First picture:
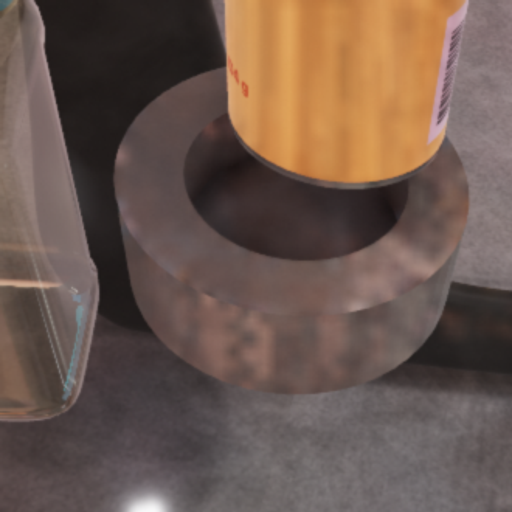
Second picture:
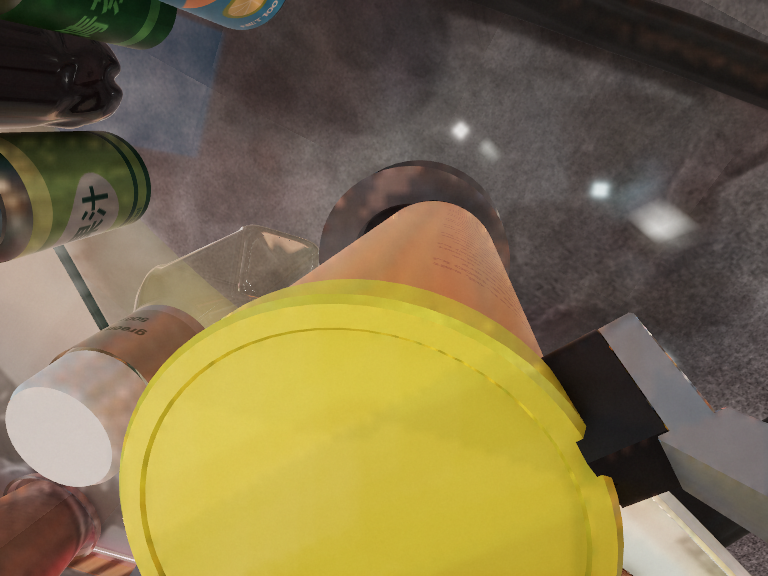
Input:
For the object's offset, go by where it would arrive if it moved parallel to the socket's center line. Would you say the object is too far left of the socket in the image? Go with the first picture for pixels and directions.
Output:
No

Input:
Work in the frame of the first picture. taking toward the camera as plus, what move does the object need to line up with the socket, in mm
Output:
+9.7 mm

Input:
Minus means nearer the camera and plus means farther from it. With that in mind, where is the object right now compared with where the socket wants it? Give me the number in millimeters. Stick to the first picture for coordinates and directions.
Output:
+9.7 mm

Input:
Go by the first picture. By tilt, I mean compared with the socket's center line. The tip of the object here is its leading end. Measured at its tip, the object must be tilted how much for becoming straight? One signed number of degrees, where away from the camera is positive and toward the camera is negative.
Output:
+5°

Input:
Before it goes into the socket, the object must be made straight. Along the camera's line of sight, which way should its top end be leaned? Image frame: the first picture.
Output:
Toward the camera

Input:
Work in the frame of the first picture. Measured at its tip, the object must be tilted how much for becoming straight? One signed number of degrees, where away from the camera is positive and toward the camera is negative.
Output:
+5°
